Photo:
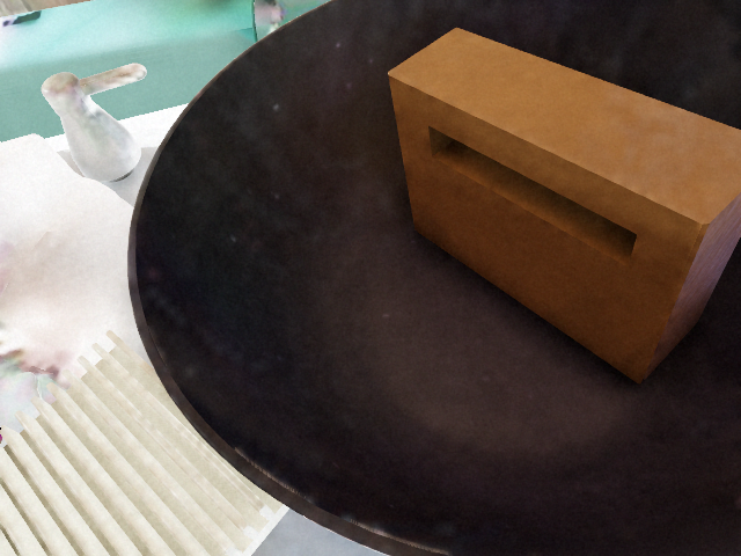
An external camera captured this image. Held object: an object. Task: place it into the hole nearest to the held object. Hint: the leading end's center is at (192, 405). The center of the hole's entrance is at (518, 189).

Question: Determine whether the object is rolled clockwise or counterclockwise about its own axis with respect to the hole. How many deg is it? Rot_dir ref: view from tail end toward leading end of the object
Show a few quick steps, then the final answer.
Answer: Across its leading end, its midline runs from (119, 338) to (289, 493)
Matched to the hole, that would run from (118, 336) to (290, 494)
So it's rolled about 1° counterclockwise
=> counterclockwise, 1°
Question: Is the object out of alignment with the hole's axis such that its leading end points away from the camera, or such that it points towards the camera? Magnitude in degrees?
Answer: away, 5°
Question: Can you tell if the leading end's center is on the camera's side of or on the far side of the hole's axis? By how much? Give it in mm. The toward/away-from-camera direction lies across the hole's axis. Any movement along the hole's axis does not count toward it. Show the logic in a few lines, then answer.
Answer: Leading end at (192, 405), hole at (518, 189)
Gap along the axis ≈ 86.1 mm
Pushed straight in, it lands at (489, 171)
Its miss has a component of 11.5 px away from the camera
Scale that way ≈ 2.43 px/mm
Offset = 11.5 / 2.43 = 4.7 mm
=> far side, 4.7 mm
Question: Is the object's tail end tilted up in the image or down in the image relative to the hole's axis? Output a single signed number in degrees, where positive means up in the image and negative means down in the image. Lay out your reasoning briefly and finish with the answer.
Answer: Leading end at (192, 405)
30 mm back along its center line: (65, 534)
If it were straight, that would be at (53, 514)
The difference has a component of 23.3 px down in the image
At about 5.56 px/mm, that's 23.3 / 5.56 = 4.2 mm
Its tail end leans asin(4.2 / 30) = 8° that way, so its leading end points up in the image
=> -8
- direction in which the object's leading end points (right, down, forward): [0.63, -0.68, 0.37]
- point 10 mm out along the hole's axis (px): (489, 213)
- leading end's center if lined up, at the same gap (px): (215, 437)
